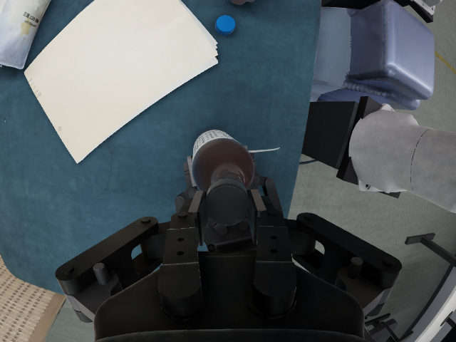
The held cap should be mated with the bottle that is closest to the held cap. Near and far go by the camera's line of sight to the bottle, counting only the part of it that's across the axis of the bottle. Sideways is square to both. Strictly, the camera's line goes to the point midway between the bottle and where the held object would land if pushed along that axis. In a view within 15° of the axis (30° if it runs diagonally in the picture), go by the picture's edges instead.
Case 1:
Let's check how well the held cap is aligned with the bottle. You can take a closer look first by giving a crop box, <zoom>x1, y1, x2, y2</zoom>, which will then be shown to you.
<zoom>180, 150, 280, 250</zoom>
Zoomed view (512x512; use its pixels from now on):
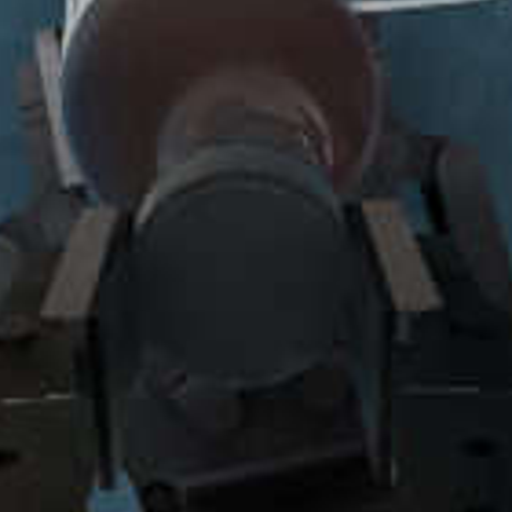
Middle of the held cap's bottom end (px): (241, 239)
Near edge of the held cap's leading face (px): (201, 144)
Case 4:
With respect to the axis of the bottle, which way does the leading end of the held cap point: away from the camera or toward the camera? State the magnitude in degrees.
Away, 7°
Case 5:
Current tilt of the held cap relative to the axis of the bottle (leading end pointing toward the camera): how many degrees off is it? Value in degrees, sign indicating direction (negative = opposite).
-7
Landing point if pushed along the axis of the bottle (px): (221, 186)
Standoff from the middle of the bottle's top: 23.2 mm
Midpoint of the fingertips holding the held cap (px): (241, 290)
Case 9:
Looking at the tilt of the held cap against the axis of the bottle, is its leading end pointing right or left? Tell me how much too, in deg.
Right, 6°
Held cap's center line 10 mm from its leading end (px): (241, 262)
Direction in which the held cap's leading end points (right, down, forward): [0.00, -0.19, 0.98]
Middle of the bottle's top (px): (260, 183)
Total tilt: 9°
